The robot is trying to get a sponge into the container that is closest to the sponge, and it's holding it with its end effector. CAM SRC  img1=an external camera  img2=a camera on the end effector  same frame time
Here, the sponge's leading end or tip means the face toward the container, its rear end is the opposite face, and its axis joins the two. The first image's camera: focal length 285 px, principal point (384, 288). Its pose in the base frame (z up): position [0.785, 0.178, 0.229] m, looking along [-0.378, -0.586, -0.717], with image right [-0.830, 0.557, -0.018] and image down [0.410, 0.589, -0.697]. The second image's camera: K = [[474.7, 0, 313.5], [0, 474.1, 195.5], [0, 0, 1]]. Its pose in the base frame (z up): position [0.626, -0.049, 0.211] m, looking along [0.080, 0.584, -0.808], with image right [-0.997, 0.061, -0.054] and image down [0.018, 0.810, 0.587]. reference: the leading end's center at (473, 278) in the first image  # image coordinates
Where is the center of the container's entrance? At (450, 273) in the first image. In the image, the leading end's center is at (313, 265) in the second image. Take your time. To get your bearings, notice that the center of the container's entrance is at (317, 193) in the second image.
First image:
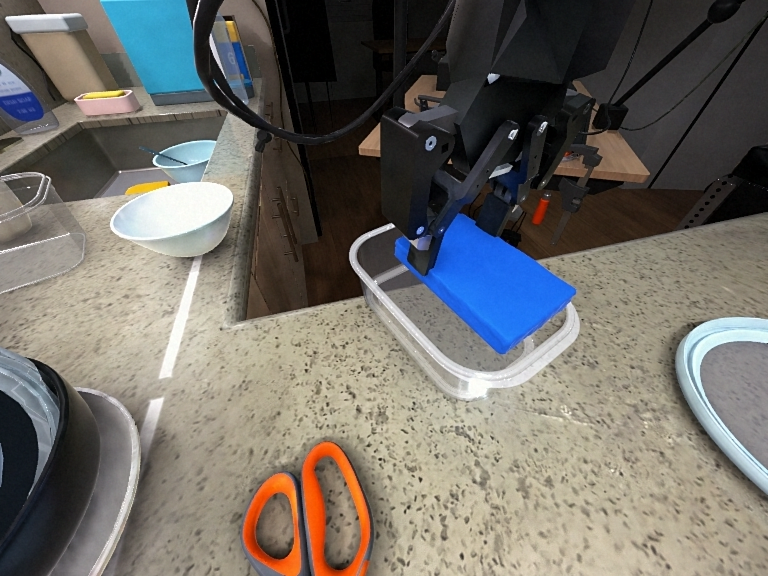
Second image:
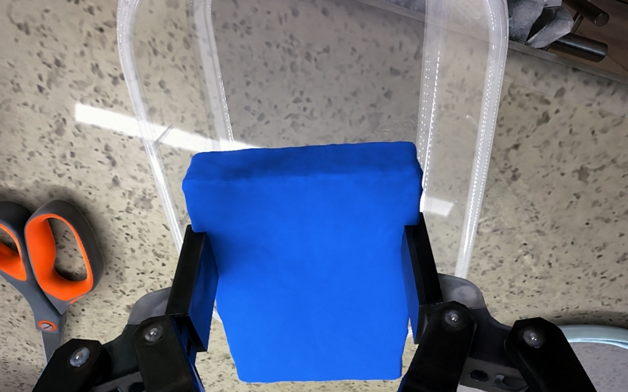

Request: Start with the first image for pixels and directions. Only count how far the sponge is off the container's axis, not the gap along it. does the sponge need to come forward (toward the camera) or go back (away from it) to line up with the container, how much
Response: back, 16.7 mm
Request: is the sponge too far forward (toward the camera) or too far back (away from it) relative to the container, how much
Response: too far forward, 16.7 mm
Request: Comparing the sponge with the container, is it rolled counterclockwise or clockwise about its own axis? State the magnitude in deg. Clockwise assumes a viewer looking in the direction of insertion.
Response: 0°
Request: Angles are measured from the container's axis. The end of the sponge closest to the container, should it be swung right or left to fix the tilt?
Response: It should be swung right.
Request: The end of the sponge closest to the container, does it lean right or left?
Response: It leans left.
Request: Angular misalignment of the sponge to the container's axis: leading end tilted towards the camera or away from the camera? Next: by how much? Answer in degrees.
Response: 0°
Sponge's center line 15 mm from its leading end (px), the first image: (479, 264)
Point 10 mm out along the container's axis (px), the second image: (316, 208)
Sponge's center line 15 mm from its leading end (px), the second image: (312, 295)
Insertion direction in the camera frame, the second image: [0.05, -0.59, 0.81]
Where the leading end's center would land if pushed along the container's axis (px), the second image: (315, 241)
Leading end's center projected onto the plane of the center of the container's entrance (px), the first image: (470, 291)
